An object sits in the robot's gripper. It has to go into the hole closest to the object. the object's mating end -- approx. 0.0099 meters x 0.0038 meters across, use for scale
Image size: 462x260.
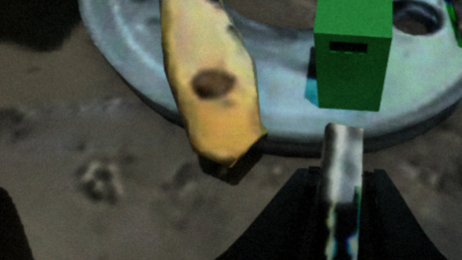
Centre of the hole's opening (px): [348, 48]
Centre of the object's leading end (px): [344, 127]
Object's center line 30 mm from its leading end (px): [334, 254]
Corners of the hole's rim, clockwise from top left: [329, 41], [368, 43], [366, 54], [329, 52]
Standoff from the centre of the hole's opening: 30.3 mm
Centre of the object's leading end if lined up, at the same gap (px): [341, 137]
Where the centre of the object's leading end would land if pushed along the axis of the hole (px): [350, 35]
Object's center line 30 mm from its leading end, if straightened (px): [335, 252]
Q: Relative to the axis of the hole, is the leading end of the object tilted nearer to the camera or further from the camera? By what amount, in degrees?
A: Nearer, 6°
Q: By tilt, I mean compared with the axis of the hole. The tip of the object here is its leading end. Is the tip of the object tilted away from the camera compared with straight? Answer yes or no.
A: no
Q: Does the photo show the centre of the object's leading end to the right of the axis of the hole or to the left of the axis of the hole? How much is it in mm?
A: Right, 0.5 mm
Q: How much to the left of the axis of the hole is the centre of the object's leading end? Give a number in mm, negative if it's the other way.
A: -0.5
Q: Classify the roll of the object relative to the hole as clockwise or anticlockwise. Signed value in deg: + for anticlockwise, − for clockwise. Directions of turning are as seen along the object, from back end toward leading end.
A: -20
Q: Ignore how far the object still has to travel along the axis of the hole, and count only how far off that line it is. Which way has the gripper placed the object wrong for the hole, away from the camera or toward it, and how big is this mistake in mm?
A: Toward the camera, 6.3 mm.
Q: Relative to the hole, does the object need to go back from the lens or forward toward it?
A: Back from the lens, 6.3 mm.
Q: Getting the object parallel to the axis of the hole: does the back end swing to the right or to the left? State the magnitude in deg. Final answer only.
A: 0°
